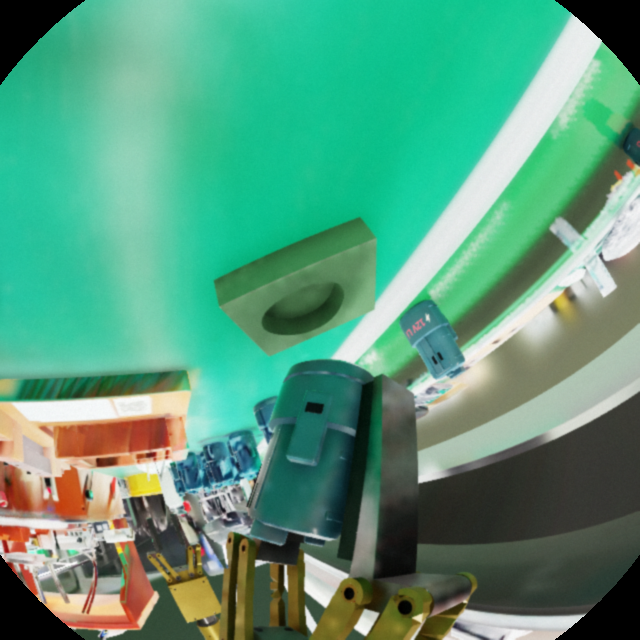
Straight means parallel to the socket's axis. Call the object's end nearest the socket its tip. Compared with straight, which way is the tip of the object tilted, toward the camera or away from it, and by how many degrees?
Away from the camera, 24°
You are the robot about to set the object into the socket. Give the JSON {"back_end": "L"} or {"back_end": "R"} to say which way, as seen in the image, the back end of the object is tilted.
{"back_end": "L"}
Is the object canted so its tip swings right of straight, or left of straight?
Right
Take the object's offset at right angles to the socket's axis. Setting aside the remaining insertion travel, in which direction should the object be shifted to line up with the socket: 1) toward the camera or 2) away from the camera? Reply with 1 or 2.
1
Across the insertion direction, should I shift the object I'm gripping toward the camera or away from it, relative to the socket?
I should shift it toward the camera.
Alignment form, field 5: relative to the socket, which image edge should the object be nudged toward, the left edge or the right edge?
Right edge
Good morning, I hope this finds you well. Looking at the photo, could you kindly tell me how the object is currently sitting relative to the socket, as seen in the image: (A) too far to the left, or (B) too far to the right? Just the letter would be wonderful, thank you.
A
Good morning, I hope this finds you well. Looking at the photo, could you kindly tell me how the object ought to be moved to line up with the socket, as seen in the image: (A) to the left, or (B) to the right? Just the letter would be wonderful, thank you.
B
